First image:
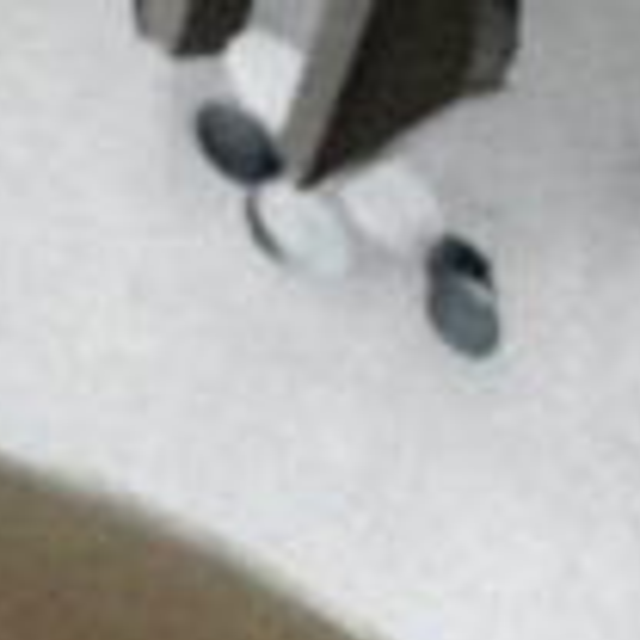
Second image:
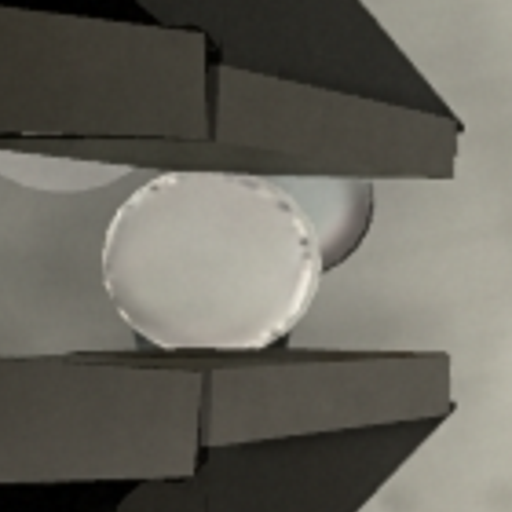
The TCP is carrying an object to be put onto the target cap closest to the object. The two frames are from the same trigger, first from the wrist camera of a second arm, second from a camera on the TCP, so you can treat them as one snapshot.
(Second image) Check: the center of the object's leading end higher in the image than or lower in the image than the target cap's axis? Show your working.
Leading end at (217, 261), target cap at (282, 198)
Gap along the axis ≈ 22.8 mm
Pushed straight on, it lands at (246, 252)
Its miss has a component of 52.9 px down in the image
Scale that way ≈ 8.61 px/mm
Offset = 52.9 / 8.61 = 6.1 mm
Answer: lower
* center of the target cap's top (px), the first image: (298, 225)
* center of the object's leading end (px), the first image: (282, 91)
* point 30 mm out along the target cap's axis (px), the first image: (307, 98)
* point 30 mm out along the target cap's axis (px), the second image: (248, 202)
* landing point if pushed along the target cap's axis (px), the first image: (277, 189)
